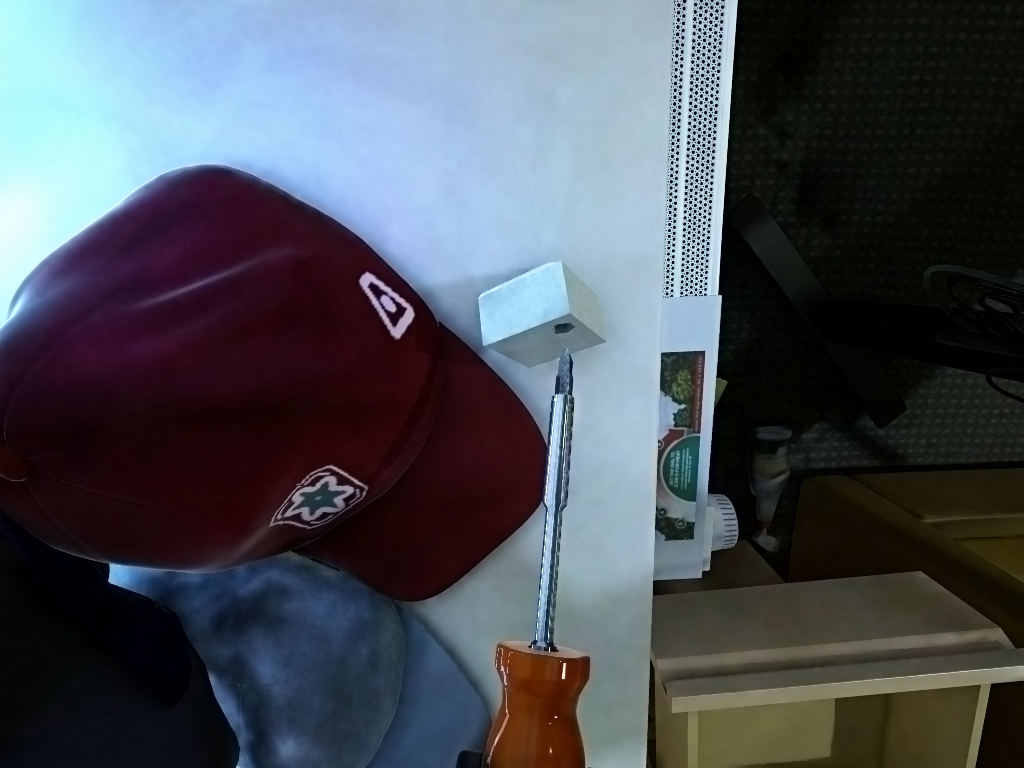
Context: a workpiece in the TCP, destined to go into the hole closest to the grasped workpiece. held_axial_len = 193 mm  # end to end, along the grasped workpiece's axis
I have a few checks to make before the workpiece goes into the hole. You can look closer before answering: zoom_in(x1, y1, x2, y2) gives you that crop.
zoom_in(520, 290, 660, 430)
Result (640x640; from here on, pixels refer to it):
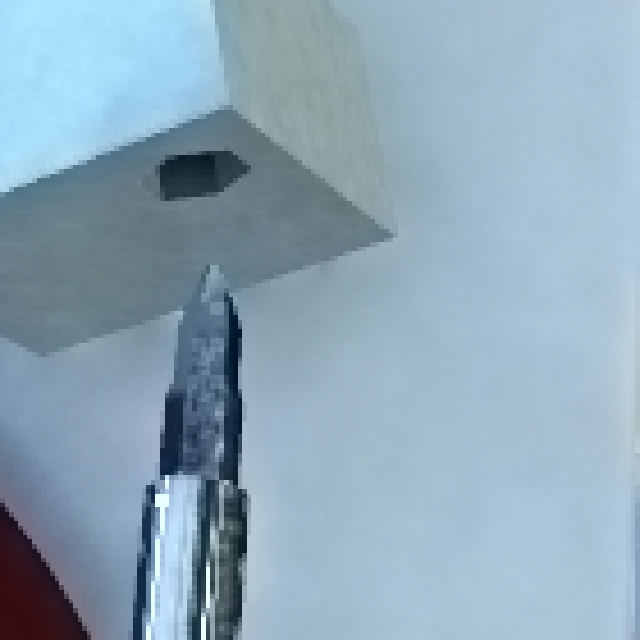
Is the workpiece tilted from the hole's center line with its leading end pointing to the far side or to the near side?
Far side
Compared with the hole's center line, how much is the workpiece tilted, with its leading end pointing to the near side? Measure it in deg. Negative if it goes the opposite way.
-5.0
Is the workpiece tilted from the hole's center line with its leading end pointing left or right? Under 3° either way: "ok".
Right
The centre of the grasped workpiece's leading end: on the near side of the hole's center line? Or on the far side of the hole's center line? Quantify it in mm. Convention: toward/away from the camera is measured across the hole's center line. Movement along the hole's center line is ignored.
Near side, 1.0 mm
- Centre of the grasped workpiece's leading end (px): [214, 268]
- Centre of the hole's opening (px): [194, 175]
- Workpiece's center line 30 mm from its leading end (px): [189, 588]
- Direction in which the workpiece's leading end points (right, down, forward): [0.11, -0.92, 0.38]
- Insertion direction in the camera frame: [-0.11, -0.94, 0.33]
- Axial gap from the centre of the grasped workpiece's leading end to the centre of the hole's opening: 9.7 mm
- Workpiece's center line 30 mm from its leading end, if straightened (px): [268, 593]
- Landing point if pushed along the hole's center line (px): [198, 170]
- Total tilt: 13.1°
